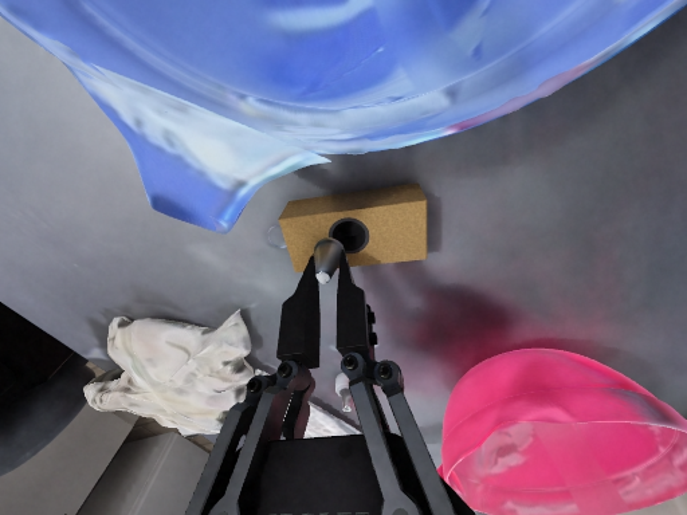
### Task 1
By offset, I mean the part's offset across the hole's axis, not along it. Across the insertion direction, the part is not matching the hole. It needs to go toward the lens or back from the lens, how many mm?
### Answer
Toward the lens, 10.6 mm.

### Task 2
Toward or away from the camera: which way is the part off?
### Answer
Away from the camera

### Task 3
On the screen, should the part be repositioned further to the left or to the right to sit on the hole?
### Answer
It should be repositioned further to the right.

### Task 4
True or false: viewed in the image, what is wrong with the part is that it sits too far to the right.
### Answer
False

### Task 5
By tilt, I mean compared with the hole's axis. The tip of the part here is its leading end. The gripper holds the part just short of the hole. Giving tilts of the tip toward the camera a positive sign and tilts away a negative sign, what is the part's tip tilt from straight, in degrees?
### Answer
-5°

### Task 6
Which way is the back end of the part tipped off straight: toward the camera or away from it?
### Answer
The back end is tipped toward the camera.
